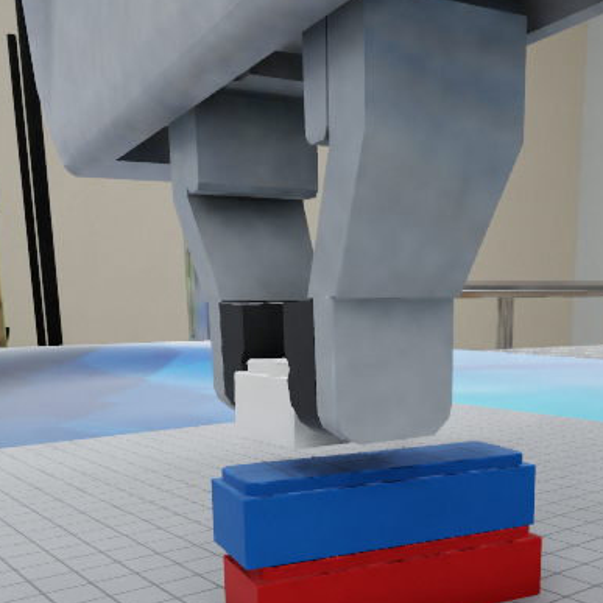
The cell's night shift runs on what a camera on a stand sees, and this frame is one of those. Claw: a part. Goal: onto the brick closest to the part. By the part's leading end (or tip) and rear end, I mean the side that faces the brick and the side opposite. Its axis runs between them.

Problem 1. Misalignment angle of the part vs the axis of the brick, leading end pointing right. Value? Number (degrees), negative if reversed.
-1
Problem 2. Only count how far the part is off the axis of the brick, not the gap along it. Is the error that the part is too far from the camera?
Yes
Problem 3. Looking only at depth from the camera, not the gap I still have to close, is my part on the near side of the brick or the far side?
It's on the far side.
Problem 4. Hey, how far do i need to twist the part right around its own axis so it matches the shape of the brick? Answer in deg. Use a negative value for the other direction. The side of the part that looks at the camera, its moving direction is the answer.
-13
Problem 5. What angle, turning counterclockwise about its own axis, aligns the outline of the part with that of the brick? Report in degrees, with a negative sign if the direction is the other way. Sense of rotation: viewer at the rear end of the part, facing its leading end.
-13
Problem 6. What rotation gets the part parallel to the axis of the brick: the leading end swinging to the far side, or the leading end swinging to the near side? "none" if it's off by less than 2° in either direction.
none
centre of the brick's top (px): (377, 458)
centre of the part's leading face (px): (328, 435)
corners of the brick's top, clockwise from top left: (217, 464), (477, 439), (528, 452), (247, 483)
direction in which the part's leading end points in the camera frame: [-0.01, 0.98, 0.21]
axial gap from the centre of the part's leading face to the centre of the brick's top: 3 mm
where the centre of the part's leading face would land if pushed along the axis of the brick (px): (329, 455)
